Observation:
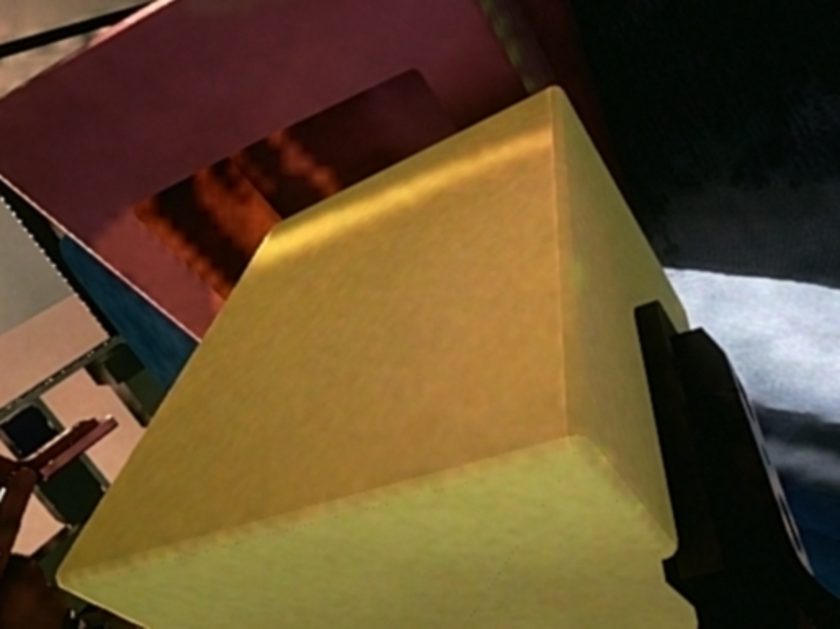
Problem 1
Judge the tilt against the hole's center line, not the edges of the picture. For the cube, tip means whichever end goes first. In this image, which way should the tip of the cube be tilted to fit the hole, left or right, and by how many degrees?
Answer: Left, 3 degrees
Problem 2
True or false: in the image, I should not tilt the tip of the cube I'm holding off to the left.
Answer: False
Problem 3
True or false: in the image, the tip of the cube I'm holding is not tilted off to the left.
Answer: True
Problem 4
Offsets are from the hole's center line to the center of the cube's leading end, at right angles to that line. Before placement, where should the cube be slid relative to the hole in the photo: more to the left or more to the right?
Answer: It should be slid more to the left.
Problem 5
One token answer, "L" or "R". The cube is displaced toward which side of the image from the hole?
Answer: R
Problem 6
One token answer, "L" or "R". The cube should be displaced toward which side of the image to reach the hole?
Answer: L
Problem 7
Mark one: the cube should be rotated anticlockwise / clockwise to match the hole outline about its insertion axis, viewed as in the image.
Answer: clockwise
